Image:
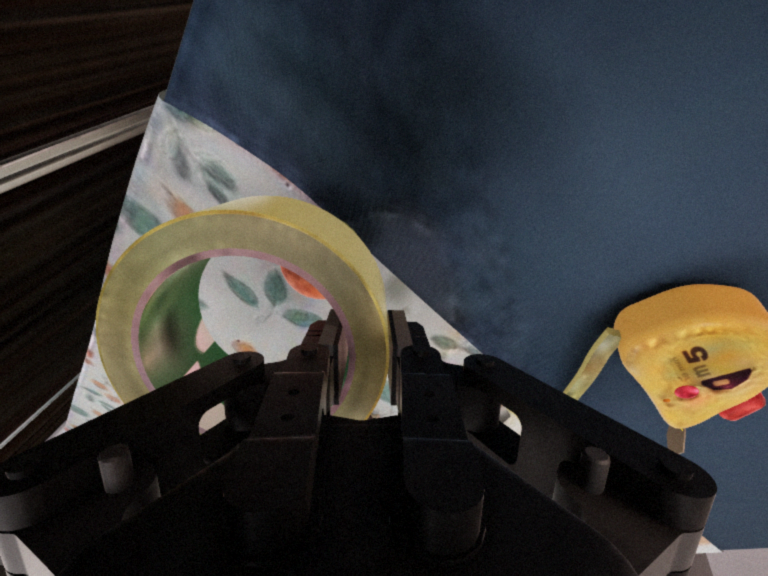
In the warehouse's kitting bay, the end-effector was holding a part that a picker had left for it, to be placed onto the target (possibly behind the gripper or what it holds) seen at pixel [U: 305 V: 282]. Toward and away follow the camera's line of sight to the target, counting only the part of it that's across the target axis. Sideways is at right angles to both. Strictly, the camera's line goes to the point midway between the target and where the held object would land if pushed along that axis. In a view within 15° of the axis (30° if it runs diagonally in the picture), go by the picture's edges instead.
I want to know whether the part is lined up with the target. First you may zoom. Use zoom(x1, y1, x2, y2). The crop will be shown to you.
zoom(130, 170, 440, 480)
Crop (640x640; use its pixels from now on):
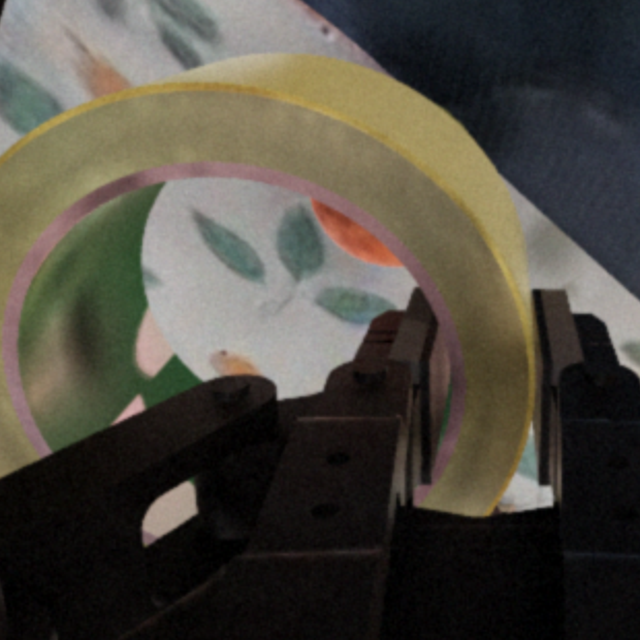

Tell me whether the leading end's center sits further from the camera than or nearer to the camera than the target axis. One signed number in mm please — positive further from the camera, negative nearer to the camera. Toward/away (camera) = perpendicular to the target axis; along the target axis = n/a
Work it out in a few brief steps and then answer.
Leading end at (305, 282), target at (361, 233)
Gap along the axis ≈ 27.8 mm
Pushed straight on, it lands at (355, 211)
Its miss has a component of 14.6 px nearer to the camera
Scale that way ≈ 2.65 px/mm
Offset = 14.6 / 2.65 = 5.5 mm
Answer: -5.5

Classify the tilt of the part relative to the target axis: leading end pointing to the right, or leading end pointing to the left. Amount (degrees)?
1 deg left

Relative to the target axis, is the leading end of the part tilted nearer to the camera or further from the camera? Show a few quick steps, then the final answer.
If it were straight, the part would be seen about 52° from end-on
It's seen about 26° from end-on
Its rear end leans 52 - 26 = 26° nearer to the camera, so its leading end points further from the camera
Answer: Further

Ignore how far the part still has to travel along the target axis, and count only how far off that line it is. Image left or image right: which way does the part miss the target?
Image left
